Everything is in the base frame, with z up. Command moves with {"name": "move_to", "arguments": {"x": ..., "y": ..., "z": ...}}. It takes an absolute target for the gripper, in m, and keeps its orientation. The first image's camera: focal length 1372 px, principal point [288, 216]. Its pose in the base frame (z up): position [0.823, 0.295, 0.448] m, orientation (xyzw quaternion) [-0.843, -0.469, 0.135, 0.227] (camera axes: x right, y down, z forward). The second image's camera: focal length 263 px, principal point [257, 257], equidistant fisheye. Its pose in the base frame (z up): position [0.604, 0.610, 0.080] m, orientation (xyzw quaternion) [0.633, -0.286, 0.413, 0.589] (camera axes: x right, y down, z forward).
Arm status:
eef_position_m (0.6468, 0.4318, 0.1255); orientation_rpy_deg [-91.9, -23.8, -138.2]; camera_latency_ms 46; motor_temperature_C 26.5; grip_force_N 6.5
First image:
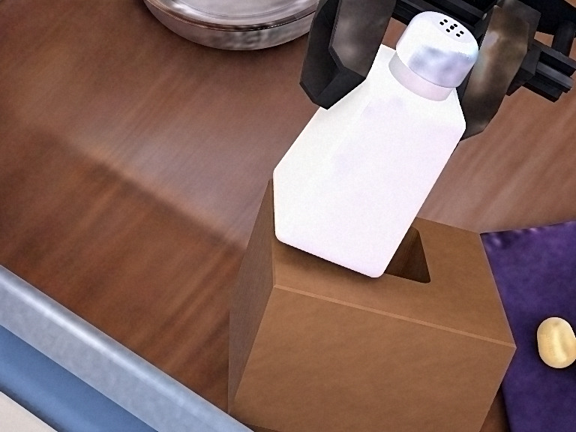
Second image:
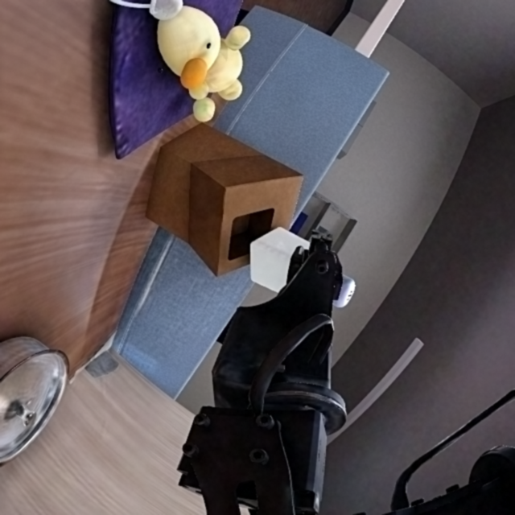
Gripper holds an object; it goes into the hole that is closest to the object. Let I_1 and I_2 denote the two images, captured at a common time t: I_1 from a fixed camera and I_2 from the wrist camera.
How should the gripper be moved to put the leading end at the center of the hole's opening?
{"name": "move_to", "arguments": {"x": 0.6505, "y": 0.4461, "z": 0.1096}}

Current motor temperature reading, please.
26.5 C
